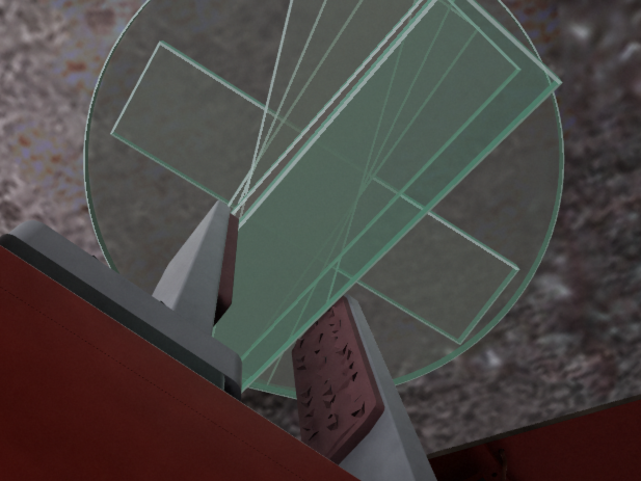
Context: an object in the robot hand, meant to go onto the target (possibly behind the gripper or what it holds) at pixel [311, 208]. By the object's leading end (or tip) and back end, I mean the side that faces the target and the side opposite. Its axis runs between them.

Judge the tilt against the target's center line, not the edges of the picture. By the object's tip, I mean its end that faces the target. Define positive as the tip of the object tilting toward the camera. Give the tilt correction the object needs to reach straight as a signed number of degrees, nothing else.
-11

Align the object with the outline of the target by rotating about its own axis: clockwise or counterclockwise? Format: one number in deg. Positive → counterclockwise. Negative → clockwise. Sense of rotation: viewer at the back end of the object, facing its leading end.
-2

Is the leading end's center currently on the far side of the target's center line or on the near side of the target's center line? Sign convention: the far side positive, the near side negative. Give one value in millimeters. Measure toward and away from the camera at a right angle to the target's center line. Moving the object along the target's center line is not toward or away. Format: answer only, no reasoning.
+0.2

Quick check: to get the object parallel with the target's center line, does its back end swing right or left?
Right

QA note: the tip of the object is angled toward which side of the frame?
Right

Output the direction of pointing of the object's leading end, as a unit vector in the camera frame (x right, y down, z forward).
[0.10, -0.50, 0.86]

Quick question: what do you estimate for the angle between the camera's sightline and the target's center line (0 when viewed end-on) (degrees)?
16

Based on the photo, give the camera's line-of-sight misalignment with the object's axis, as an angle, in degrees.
29

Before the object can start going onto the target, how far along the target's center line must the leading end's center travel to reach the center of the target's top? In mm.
20.7 mm

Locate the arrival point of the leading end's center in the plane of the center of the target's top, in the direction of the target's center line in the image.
[312, 209]

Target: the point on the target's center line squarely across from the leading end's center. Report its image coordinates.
[309, 232]
